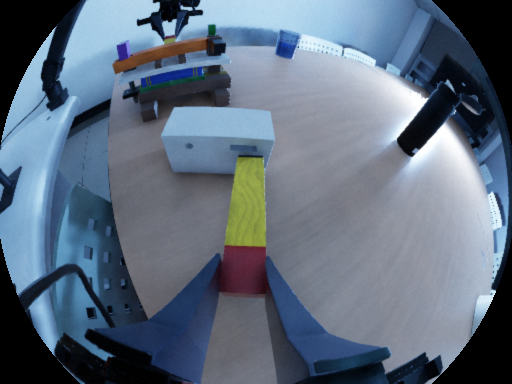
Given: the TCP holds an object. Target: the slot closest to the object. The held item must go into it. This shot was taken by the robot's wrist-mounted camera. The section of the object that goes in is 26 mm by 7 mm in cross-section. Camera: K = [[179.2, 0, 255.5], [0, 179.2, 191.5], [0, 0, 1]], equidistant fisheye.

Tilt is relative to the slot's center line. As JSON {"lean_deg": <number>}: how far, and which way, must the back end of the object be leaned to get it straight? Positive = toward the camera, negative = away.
{"lean_deg": -11.2}

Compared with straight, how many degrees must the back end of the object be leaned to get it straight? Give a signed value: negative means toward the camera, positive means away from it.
+11.2°

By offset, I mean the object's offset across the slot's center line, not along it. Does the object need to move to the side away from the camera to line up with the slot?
No

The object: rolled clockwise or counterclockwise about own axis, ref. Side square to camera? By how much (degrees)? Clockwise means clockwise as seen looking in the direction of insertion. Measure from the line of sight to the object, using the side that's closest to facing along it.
counterclockwise, 2.7°

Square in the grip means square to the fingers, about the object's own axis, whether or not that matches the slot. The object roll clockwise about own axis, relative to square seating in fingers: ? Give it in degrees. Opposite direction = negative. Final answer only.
-0.3

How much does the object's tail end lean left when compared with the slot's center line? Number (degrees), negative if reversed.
3.6

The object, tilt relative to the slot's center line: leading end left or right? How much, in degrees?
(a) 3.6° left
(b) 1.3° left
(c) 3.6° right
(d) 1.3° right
c
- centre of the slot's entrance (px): (243, 148)
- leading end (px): (250, 155)
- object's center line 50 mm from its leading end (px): (248, 192)
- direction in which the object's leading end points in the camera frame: [0.02, -0.75, 0.66]
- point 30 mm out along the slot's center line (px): (243, 172)
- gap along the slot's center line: 5.0 mm
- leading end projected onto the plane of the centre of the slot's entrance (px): (250, 152)
